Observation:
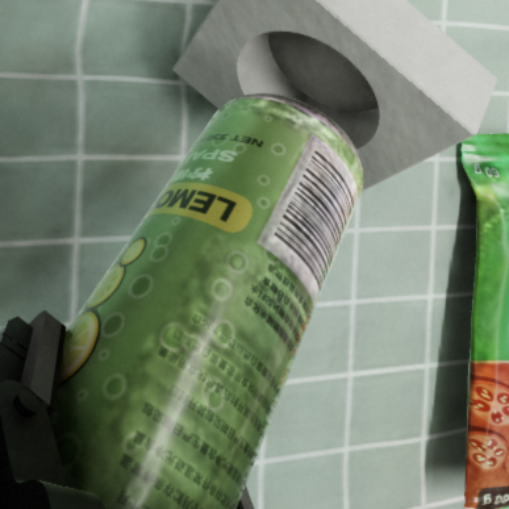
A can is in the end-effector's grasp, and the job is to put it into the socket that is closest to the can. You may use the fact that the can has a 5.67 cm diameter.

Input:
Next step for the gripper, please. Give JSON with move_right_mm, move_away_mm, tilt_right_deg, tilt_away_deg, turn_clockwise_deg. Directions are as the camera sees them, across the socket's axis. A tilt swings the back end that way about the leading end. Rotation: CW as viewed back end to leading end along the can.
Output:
{"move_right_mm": -6.0, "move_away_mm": 0.3, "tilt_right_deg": -4, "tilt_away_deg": 1, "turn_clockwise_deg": 0}
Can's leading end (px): (289, 146)
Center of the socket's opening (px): (304, 95)
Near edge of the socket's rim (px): (334, 49)
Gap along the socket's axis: 23.1 mm
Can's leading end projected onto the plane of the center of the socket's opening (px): (317, 104)
